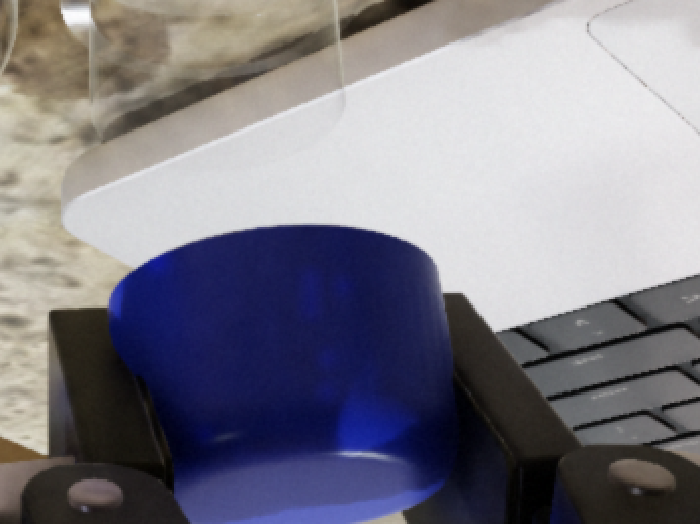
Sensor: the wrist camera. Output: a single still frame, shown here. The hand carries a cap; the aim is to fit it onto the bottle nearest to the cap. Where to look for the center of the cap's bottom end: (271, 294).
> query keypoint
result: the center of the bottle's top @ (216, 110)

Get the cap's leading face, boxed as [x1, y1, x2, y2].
[108, 220, 438, 356]

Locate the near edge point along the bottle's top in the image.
(211, 41)

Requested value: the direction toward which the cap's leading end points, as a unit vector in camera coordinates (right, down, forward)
[-0.03, -0.88, 0.47]

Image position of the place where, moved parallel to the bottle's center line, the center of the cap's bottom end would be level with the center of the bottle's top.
(259, 117)

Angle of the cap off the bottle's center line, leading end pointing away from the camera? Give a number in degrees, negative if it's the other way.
-1

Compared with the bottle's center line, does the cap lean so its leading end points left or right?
Left

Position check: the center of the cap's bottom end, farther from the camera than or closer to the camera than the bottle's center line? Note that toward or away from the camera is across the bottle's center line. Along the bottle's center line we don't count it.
Farther
